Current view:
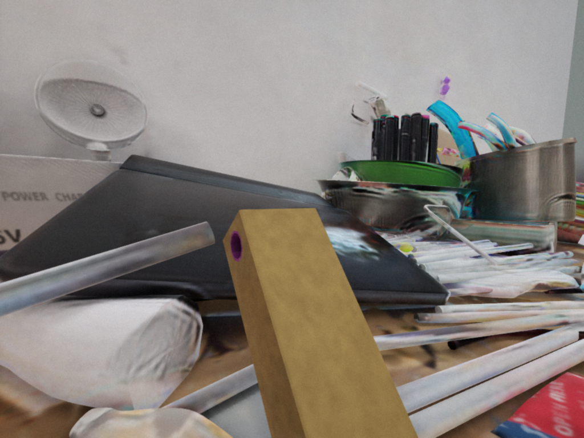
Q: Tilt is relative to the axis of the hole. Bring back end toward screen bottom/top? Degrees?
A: Toward screen top, 14°

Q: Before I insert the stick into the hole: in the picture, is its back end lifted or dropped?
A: Dropped

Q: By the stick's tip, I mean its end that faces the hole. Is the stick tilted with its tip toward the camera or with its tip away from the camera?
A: It's tilted 6° with its tip toward the camera.

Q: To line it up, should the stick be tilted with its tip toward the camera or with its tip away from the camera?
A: Tilt it 6° with its tip away from the camera.

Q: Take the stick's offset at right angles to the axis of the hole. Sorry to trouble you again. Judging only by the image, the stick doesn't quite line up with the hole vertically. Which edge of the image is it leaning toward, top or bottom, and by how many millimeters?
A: Top, 4.8 mm

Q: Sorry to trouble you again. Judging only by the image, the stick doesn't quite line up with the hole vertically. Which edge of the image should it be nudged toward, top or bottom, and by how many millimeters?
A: Bottom, 4.8 mm

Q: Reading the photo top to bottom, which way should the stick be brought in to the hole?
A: Toward the bottom

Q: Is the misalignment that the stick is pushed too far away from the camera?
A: Yes

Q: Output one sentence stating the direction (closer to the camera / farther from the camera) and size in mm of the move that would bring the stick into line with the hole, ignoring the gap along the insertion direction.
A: Move it 2.2 mm closer to the camera.

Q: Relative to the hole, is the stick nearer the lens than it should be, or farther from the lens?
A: Farther
